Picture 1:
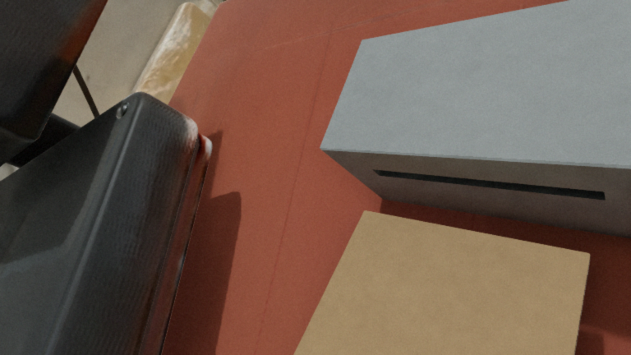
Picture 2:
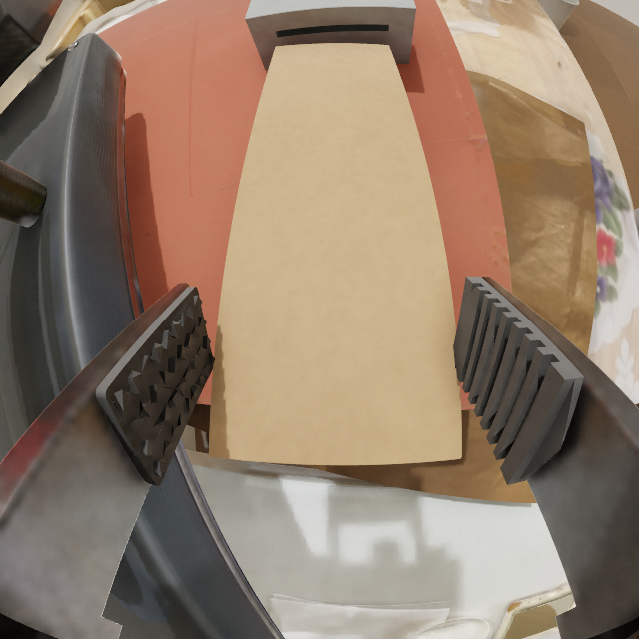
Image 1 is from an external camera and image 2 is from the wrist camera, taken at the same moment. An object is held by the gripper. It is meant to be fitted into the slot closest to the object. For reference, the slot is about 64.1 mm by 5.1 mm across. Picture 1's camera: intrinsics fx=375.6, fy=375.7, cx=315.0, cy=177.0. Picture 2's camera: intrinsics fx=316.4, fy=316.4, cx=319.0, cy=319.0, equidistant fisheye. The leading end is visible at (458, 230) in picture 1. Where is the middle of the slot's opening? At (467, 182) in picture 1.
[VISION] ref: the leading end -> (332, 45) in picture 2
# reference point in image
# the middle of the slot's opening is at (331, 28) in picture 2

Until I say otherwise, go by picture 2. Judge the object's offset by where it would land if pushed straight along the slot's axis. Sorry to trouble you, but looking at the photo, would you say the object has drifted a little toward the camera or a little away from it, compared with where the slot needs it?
away
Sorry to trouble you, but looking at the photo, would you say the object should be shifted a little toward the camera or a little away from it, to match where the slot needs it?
toward
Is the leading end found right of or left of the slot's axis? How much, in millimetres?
right, 0.2 mm
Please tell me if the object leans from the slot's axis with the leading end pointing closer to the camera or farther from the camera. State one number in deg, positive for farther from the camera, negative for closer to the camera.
+14
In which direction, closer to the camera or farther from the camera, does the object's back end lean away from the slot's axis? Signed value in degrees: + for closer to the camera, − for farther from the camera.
+14
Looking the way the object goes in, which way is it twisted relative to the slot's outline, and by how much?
Clockwise, 4°
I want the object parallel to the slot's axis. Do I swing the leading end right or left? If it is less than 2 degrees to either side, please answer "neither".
neither
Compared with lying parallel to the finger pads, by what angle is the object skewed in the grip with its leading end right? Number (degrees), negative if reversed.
+1
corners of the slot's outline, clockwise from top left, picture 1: (372, 169), (604, 191), (605, 200), (379, 175)
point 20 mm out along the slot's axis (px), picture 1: (449, 247)
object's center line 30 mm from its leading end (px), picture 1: (423, 329)
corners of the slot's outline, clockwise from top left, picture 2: (275, 31), (389, 24), (389, 31), (276, 37)
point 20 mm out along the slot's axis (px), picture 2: (331, 47)
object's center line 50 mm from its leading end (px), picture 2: (333, 86)
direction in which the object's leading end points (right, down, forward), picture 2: [0.02, -0.96, 0.30]
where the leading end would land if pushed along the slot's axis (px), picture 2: (332, 32)
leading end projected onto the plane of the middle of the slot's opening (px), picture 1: (470, 185)
